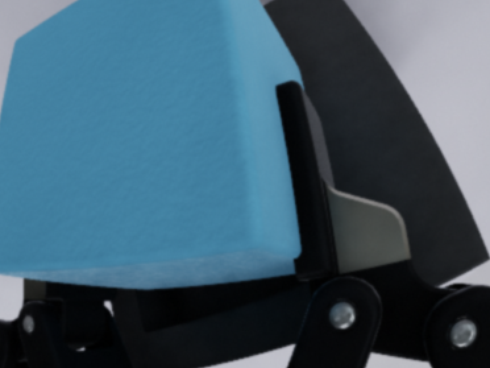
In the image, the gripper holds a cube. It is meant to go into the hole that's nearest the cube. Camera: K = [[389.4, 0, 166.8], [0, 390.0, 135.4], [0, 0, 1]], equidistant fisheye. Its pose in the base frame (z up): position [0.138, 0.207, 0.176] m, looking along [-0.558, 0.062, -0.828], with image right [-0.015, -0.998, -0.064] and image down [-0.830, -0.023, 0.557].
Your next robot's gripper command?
Roll the cube 12 degrees anticlockwise, as seen from its back end. Shift the cube 11.8 mm toward the bottom of the picture and 5.2 mm further from the camera. Then guide it straight in.

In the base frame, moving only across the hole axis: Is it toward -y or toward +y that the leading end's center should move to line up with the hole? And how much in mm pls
+y, 8.8 mm

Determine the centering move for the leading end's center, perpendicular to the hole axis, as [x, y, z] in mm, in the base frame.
[-8.6, 8.8, 3.9]

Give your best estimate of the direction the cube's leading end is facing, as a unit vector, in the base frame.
[-0.72, -0.50, -0.48]

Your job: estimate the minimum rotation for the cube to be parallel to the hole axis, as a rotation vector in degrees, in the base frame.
[1, 0, 0]
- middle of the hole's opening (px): [202, 213]
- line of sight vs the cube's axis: 29 degrees
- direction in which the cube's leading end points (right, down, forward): [0.54, 0.34, 0.77]
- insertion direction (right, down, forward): [0.53, 0.34, 0.78]

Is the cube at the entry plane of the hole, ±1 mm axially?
no
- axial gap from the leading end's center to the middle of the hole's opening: 5.6 mm
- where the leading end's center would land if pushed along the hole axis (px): [231, 186]
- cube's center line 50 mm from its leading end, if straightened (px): [119, 120]
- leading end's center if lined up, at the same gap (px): [194, 210]
